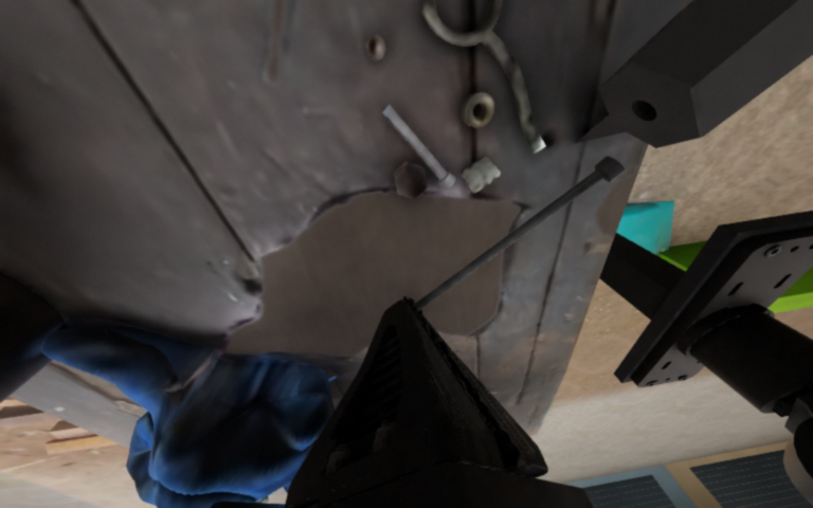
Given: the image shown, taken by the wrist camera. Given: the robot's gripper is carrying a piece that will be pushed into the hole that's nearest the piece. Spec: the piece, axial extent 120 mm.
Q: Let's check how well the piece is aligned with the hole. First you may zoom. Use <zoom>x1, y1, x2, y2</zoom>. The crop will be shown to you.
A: <zoom>550, 70, 760, 280</zoom>
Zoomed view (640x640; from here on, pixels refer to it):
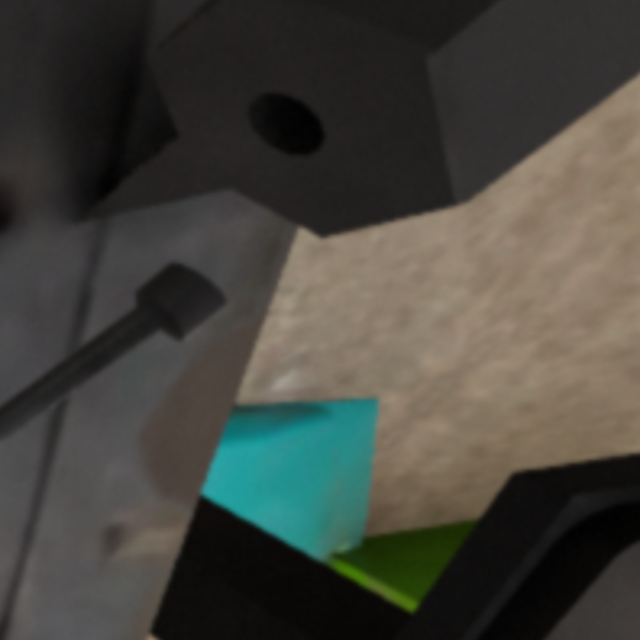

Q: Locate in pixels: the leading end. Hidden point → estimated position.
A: [198, 283]

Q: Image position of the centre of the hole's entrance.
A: [284, 124]

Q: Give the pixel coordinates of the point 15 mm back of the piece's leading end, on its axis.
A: [67, 380]

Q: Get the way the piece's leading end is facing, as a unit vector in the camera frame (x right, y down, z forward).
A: [0.68, -0.61, -0.41]

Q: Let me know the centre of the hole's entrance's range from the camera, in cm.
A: 11.9 cm

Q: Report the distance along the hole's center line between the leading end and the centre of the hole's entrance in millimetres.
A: 16.4 mm

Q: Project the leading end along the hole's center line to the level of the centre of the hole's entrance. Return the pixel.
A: [356, 156]

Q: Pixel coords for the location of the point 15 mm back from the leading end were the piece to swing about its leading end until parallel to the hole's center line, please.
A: [73, 383]

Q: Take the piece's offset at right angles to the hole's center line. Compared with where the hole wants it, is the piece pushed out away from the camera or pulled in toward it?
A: Pulled in

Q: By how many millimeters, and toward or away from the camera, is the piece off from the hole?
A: 2.5 mm toward the camera.

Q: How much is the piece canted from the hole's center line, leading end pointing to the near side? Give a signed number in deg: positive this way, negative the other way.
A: 3

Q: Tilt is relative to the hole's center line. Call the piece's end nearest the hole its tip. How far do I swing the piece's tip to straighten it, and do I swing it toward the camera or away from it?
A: 3°, away from the camera

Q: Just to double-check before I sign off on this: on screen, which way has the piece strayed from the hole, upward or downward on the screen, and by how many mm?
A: Downward, 7.2 mm
